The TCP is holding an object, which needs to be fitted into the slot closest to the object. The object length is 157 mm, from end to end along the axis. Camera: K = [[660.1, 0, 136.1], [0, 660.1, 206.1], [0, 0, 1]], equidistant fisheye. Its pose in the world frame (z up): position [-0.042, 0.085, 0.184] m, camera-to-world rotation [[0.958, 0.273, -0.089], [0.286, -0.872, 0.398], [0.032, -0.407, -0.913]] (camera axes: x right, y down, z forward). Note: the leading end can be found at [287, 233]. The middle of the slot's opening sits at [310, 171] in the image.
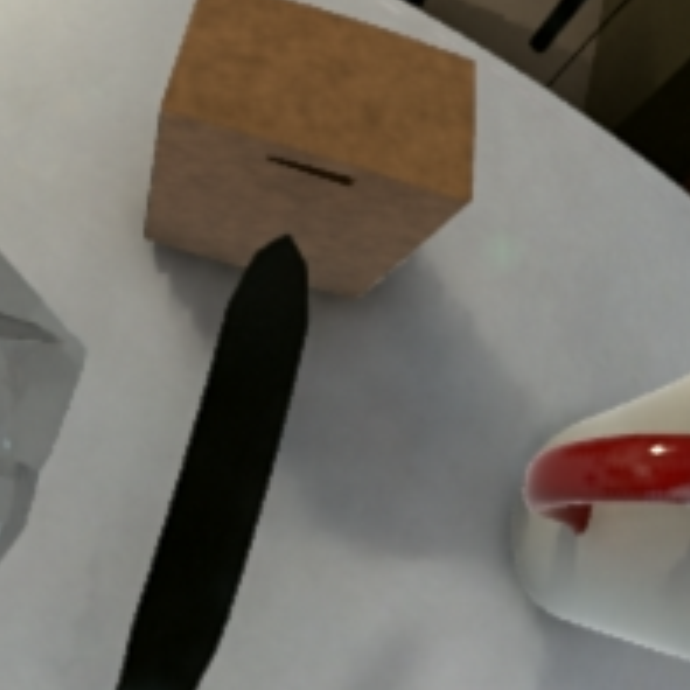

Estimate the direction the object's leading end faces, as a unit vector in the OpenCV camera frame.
[0.28, -0.93, 0.24]

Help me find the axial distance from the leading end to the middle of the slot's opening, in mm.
18.3

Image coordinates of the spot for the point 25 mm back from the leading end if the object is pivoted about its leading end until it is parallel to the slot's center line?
[258, 360]

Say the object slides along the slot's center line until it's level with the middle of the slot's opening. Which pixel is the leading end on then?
[304, 152]

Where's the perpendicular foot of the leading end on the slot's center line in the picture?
[294, 250]

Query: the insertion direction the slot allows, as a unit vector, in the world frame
[0.00, 1.00, 0.00]

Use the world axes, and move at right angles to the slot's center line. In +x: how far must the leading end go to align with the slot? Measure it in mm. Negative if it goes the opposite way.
3.1

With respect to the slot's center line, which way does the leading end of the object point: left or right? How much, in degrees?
1° right

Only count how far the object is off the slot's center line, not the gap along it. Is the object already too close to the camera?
Yes

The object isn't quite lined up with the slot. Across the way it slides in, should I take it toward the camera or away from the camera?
away

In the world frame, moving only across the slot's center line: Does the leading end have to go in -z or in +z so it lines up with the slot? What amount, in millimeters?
6.5 mm -z

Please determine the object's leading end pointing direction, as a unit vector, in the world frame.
[-0.01, 0.99, 0.17]

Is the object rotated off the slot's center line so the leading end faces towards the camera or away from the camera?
Towards

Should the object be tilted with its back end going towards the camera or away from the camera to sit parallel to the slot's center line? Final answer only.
Towards
